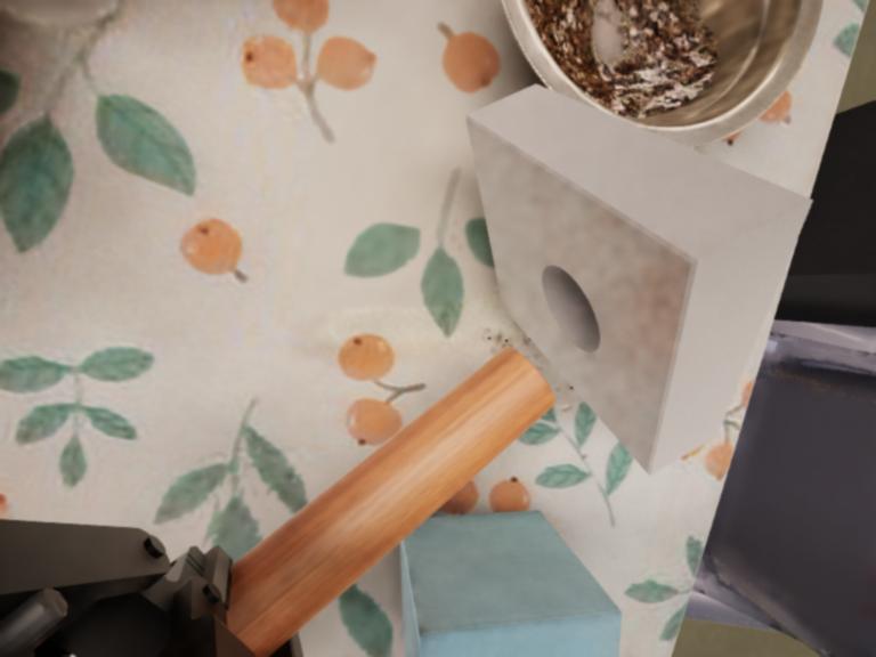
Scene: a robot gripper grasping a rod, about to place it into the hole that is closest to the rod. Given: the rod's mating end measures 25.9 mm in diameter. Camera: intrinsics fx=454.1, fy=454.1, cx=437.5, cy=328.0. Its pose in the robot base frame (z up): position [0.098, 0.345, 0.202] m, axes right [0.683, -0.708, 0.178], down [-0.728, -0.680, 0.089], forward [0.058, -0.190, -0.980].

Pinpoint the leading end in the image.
(530,375)

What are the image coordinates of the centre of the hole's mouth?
(569,309)

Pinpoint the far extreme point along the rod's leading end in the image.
(521,378)

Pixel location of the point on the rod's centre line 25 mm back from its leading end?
(473,422)

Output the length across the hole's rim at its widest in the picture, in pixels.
97

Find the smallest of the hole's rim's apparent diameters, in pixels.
38

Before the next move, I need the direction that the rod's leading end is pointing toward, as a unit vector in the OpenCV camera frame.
[0.78, -0.61, 0.15]

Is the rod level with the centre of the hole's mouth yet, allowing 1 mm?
No

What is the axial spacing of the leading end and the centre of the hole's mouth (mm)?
17.0

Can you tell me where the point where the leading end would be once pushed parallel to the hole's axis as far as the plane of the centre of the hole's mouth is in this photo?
(572,352)

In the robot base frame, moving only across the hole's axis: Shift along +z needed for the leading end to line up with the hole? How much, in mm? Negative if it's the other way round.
11.9

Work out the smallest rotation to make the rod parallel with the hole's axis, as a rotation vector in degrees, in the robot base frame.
[-1, -3, -11]

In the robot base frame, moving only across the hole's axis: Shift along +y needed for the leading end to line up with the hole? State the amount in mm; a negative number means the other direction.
16.2

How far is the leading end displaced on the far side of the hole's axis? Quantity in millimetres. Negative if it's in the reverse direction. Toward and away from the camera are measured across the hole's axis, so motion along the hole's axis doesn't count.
16.6

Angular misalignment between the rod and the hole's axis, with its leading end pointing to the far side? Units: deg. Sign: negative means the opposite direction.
0

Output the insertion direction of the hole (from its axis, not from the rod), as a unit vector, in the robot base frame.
[0.94, -0.35, 0.00]

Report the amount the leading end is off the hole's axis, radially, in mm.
21.0
